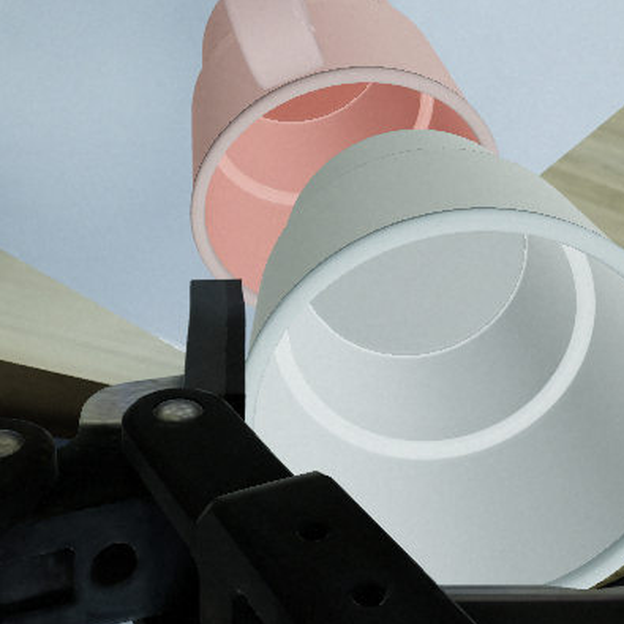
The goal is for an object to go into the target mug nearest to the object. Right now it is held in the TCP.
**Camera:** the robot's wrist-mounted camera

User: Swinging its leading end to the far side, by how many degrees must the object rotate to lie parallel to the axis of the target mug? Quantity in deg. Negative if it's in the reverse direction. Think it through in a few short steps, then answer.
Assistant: Leading end at [409, 249]
50 mm back along its center line: [450, 377]
If it were straight, that would be at [483, 456]
The difference has a component of 71.0 px to the near side
At about 4.33 px/mm, that's 71.0 / 4.33 = 16.4 mm
Its rear end leans asin(16.4 / 50) = 19° that way, so its leading end points to the far side
Answer: -19
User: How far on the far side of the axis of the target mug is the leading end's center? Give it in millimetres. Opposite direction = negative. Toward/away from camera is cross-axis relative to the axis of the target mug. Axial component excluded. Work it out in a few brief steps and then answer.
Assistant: Leading end at [409, 249], target mug at [348, 209]
Gap along the axis ≈ 17.3 mm
Pushed straight in, it lands at [389, 193]
Its miss has a component of 1.9 px to the near side
Scale that way ≈ 3.94 px/mm
Offset = 1.9 / 3.94 = 0.5 mm
Answer: -0.5
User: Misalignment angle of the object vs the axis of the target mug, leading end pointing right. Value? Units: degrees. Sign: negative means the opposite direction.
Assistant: 1
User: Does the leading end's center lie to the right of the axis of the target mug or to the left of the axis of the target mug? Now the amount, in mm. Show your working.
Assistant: Leading end at [409, 249], target mug at [348, 209]
Gap along the axis ≈ 17.3 mm
Pushed straight in, it lands at [389, 193]
Its miss has a component of 44.4 px right
Scale that way ≈ 5.1 px/mm
Offset = 44.4 / 5.1 = 8.7 mm
Answer: Right, 8.7 mm
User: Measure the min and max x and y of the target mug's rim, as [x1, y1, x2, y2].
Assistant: [204, 84, 488, 315]
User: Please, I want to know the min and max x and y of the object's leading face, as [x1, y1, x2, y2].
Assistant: [284, 127, 535, 360]
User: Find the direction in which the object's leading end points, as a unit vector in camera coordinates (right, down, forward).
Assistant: [0.00, -0.38, 0.92]
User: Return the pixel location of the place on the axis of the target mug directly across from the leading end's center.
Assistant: [365, 265]
